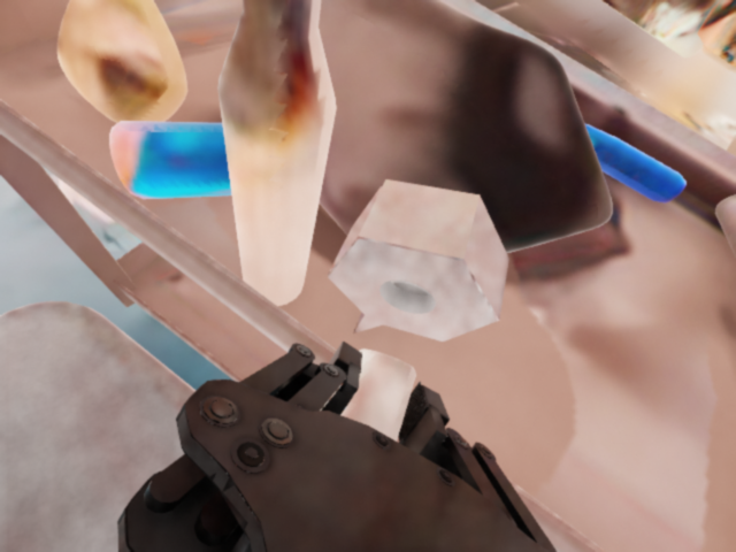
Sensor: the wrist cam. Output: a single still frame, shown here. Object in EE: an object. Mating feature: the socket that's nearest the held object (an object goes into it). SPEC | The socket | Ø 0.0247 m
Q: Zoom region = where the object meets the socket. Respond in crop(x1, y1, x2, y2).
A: crop(320, 240, 530, 450)
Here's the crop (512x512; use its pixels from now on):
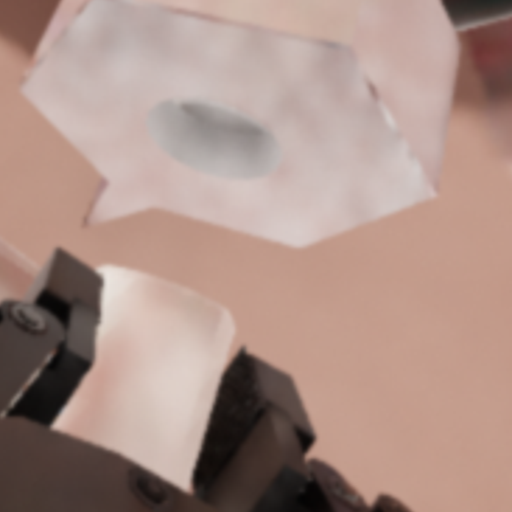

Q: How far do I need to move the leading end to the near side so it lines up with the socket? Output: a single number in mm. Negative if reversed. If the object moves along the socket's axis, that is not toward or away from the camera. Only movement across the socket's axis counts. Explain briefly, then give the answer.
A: Leading end at (164, 292), socket at (212, 140)
Gap along the axis ≈ 29.2 mm
Pushed straight in, it lands at (215, 140)
Its miss has a component of 1.0 px to the near side
Scale that way ≈ 2.88 px/mm
Offset = 1.0 / 2.88 = 0.3 mm
So: -0.3

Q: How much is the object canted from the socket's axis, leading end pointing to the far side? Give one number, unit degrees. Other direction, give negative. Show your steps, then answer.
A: If it were straight, the object would be seen about 70° from end-on
It's seen about 81° from end-on
Its back end leans 81 - 70 = 11° to the far side, so its leading end points to the near side
So: -11
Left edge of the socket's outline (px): (145, 117)
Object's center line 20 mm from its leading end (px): (121, 420)
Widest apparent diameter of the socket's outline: 141 px
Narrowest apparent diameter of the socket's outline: 71 px
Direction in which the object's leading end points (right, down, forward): [0.34, -0.87, 0.35]
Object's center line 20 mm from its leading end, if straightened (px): (122, 418)
